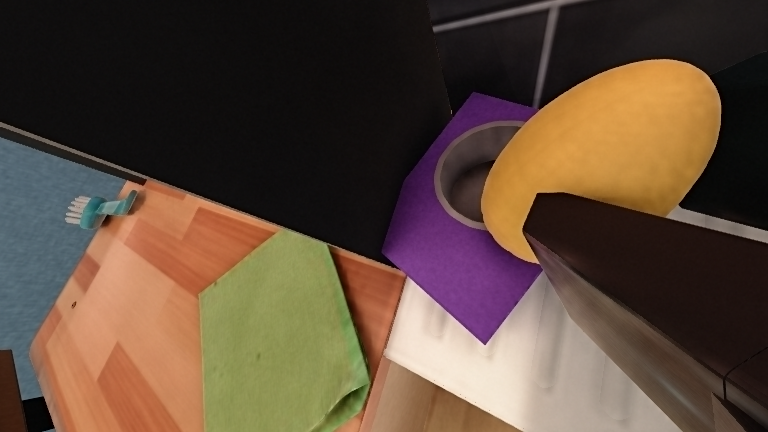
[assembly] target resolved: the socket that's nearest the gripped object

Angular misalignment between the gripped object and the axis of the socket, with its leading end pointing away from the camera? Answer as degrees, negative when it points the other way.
1.7

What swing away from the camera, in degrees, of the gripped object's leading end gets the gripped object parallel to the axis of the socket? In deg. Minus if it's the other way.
-1.7

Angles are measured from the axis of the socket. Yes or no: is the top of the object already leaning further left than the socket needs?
no

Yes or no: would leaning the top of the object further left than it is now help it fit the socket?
yes

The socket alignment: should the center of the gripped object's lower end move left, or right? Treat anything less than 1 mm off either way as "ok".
left

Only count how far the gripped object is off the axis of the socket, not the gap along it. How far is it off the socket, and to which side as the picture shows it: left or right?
14.5 mm to the right

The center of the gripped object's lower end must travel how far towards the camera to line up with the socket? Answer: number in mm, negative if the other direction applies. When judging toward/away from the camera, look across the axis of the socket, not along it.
-10.7

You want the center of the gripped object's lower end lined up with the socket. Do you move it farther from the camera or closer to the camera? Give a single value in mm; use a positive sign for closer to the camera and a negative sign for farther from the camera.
-10.7

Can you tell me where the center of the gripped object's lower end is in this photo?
(545, 205)

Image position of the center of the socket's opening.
(495, 172)

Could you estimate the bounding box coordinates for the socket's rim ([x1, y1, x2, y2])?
[440, 125, 562, 223]

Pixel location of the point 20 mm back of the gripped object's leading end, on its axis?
(577, 172)

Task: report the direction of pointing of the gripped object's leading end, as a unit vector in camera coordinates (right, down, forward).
[0.33, 0.28, 0.90]

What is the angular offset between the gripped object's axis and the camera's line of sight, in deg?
23.6

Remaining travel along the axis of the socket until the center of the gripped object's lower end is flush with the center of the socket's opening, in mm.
3.4 mm

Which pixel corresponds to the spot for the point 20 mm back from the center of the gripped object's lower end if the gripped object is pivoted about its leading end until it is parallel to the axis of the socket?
(564, 168)

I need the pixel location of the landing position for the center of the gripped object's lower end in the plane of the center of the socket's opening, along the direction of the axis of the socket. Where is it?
(543, 209)
